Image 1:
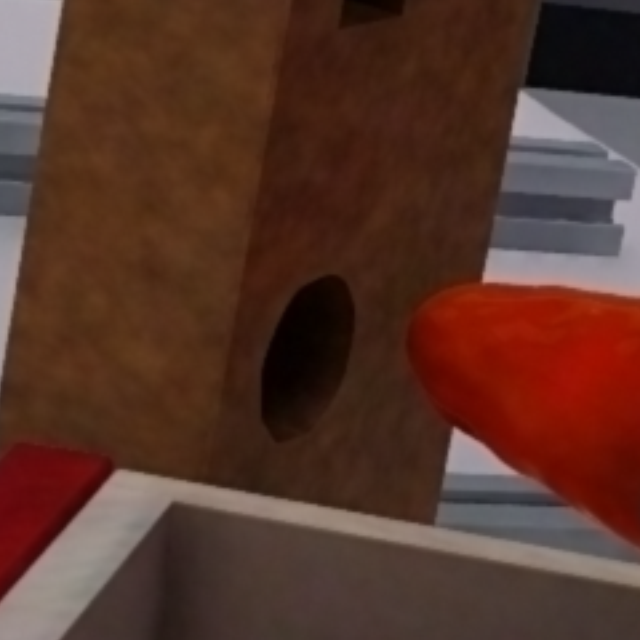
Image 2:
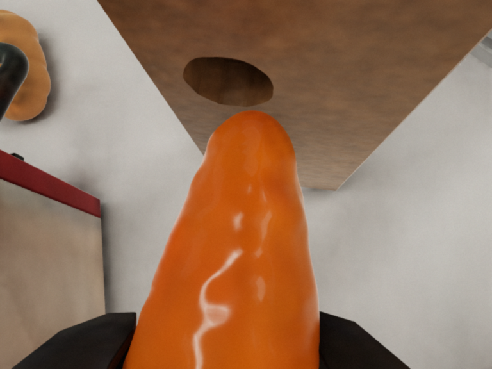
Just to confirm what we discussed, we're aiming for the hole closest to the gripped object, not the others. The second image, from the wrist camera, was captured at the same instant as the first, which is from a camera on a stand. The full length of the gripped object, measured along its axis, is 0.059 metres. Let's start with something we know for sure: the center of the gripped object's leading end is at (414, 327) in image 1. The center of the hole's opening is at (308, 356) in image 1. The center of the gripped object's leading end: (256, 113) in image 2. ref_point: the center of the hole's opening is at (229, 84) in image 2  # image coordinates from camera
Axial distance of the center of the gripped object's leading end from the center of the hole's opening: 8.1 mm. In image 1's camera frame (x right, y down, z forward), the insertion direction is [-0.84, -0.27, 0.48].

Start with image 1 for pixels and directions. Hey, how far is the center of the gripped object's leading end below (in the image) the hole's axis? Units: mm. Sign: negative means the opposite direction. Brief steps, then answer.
Leading end at (414, 327), hole at (308, 356)
Gap along the axis ≈ 8.1 mm
Pushed straight in, it lands at (349, 304)
Its miss has a component of 63.3 px toward the top of the picture
Scale that way ≈ 9.41 px/mm
Offset = 63.3 / 9.41 = 6.7 mm
Answer: -6.7

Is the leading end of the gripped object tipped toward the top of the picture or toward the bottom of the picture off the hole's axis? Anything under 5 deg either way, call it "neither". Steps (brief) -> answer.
Leading end at (414, 327)
20 mm back along its center line: (579, 389)
If it were straight, that would be at (579, 385)
The difference has a component of 3.3 px toward the bottom of the picture
At about 9.67 px/mm, that's 3.3 / 9.67 = 0.3 mm
Its back end leans asin(0.3 / 20) = 1° that way, so its leading end points toward the top of the picture
Answer: neither

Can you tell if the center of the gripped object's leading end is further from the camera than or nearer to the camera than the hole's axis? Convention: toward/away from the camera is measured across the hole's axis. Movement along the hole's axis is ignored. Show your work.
Image 1: leading end at (414, 327), hole at (308, 356)
Image 2: leading end at (256, 113), hole at (229, 84)
Let g be the gap along the axis, d the offset away from image 1's camera, and s the offset downward in image 1
s ≈ -6.7 mm
In image 1 it looks 9.5 mm out along the axis: 0.89 g + 0.45 d = 9.5
In image 2 it looks 5.8 mm across the axis (right is positive): 0.99 d - 0.12 s = 5.8
Solving: g = 8.1 mm, d = 5.0 mm
Answer: further

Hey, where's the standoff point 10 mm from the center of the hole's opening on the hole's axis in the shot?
(389, 386)

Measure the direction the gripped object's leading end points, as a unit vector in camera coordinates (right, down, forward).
[-0.84, -0.29, 0.46]

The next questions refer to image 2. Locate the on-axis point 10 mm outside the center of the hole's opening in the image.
(221, 129)

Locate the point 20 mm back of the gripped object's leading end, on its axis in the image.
(242, 221)

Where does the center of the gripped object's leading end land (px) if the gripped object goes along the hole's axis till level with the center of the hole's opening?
(261, 74)
